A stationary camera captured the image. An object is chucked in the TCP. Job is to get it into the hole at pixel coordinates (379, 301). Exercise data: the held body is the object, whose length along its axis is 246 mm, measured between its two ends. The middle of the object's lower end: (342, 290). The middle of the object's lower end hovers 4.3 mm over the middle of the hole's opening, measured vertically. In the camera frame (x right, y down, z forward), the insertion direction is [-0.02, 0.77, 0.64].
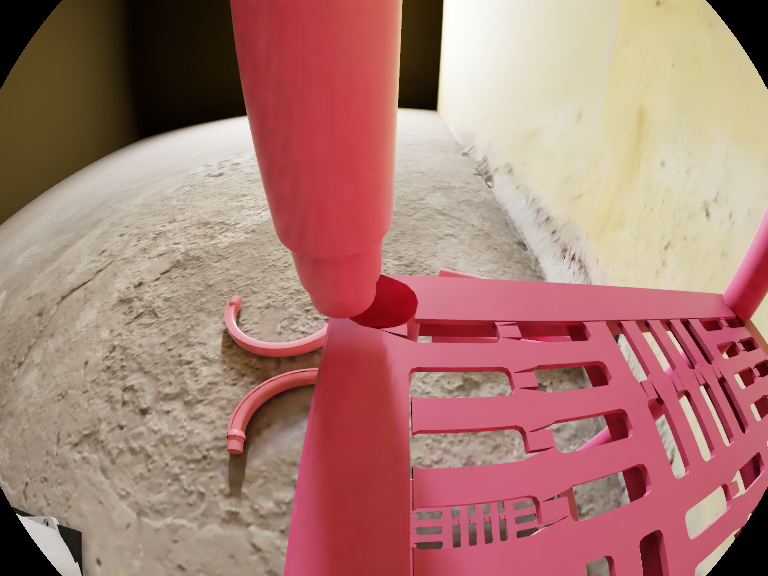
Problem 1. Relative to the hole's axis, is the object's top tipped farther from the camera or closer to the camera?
closer
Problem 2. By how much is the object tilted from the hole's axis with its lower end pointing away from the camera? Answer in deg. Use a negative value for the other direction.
11
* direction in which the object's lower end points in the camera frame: [-0.02, 0.64, 0.77]
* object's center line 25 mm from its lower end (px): (333, 215)
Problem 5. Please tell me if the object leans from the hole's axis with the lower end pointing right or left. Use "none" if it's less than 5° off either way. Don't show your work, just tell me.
none
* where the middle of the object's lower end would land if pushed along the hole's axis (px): (343, 302)
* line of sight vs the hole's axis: 48°
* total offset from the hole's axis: 10.1 mm
